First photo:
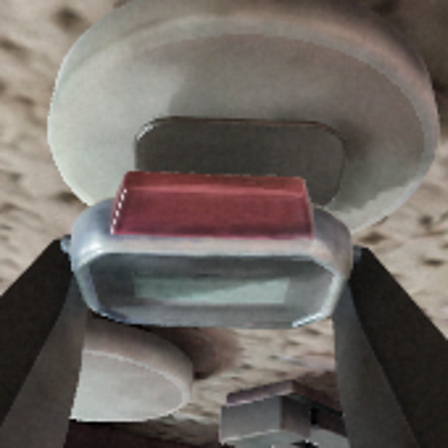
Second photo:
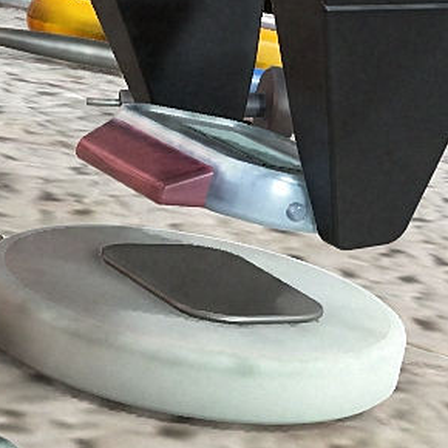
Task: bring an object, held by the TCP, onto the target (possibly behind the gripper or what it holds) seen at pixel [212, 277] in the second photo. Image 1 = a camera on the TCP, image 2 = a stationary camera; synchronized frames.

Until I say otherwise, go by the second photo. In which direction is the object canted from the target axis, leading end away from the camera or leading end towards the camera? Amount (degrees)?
2.9° towards
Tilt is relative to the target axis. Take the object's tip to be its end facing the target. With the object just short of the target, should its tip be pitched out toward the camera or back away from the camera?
Back away from the camera
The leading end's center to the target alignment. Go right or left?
Left
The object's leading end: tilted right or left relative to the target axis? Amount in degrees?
3.8° left
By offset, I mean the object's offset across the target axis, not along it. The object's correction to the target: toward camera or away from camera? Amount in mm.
Away from camera, 3.3 mm.
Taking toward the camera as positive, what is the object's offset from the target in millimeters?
3.3 mm
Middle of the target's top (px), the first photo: (239, 172)
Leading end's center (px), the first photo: (211, 243)
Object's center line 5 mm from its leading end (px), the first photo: (210, 277)
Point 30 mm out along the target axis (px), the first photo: (237, 369)
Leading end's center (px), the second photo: (240, 199)
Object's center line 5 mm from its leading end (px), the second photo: (249, 162)
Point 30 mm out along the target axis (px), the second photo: (254, 61)
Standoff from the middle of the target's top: 12.3 mm
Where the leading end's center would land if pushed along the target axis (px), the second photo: (222, 286)
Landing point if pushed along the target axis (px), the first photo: (214, 169)
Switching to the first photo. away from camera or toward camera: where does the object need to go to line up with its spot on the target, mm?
away from camera, 0.7 mm
